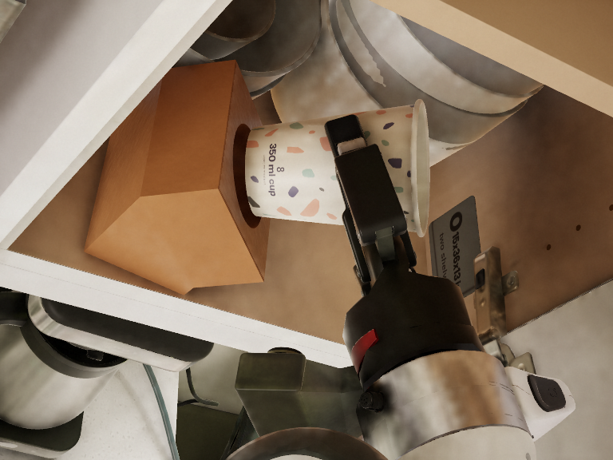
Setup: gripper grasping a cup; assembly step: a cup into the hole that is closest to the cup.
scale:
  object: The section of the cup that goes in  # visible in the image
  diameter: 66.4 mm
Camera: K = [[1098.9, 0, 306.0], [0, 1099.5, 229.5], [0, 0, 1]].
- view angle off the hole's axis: 74°
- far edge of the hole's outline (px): (262, 174)
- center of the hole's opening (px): (248, 176)
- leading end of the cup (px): (256, 171)
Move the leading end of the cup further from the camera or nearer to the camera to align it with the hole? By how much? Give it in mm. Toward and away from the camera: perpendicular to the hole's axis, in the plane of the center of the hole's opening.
Unclear from this view: somewhere between 10.0 mm nearer and 1.0 mm further. I'd look again from closer, or from another side.
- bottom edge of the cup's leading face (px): (257, 216)
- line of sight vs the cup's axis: 76°
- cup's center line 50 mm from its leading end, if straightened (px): (329, 164)
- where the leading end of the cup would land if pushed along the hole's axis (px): (249, 172)
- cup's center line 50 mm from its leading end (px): (330, 170)
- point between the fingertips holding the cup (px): (344, 152)
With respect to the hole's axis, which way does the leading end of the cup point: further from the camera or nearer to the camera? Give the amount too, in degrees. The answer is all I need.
nearer, 1°
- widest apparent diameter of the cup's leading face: 89 px
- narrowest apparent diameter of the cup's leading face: 22 px
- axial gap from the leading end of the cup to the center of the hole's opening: 4.6 mm
